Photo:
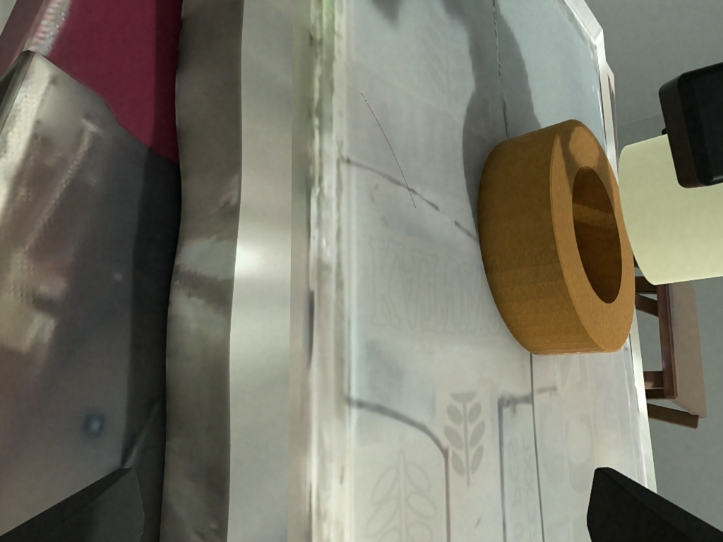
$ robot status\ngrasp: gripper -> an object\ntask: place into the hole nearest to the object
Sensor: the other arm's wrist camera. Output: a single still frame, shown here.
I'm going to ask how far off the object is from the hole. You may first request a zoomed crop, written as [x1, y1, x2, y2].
[413, 70, 723, 380]
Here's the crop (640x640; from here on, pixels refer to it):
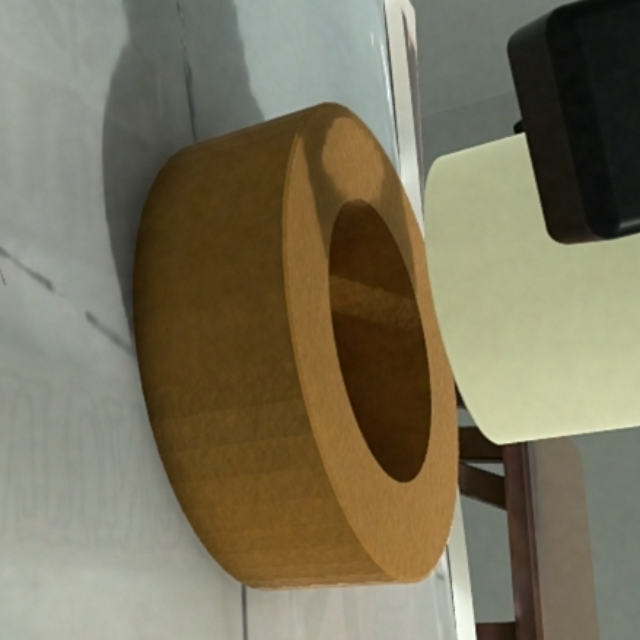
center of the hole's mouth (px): (384, 339)
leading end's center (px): (473, 299)
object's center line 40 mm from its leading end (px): (632, 266)
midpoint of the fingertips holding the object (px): (534, 150)
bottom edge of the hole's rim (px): (411, 481)
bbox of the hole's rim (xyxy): [328, 199, 431, 482]
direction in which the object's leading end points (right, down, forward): [-0.75, 0.16, 0.64]
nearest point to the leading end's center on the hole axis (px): (472, 323)
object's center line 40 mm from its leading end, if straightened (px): (633, 268)
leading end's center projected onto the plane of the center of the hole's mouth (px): (385, 316)
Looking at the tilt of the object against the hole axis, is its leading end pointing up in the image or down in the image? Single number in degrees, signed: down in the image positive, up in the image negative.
0.8
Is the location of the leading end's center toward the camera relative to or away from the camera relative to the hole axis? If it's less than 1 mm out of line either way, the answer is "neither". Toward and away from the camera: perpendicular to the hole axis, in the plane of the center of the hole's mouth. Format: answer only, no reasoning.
away
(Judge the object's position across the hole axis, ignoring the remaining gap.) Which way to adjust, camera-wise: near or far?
Near.
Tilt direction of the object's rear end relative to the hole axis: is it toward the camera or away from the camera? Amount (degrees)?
toward, 0.2°
